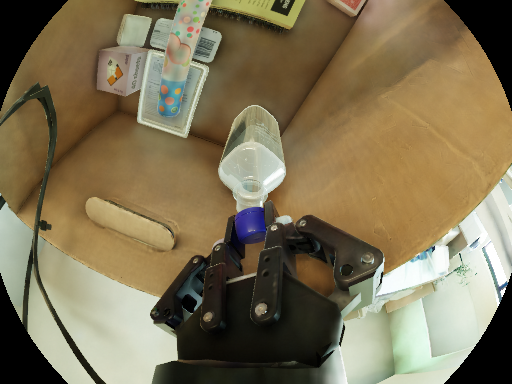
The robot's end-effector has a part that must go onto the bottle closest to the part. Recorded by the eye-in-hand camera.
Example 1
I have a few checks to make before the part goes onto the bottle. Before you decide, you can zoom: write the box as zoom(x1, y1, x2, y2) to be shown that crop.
zoom(210, 160, 310, 260)
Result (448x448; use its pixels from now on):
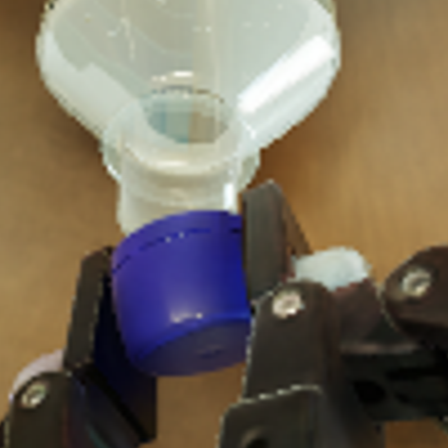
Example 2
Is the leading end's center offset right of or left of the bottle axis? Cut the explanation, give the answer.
right
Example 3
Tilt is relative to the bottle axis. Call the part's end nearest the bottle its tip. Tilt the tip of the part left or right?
Right
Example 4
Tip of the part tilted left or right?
Left
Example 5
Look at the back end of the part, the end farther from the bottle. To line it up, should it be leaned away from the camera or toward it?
Toward it
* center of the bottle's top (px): [176, 220]
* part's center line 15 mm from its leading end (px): [201, 317]
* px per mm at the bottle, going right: 5.1
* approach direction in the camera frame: [0.03, -0.70, 0.71]
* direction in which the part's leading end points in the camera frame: [-0.23, -0.81, 0.53]
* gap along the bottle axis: 6.2 mm
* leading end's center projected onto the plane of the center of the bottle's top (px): [185, 221]
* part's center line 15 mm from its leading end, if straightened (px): [180, 311]
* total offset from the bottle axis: 1.7 mm
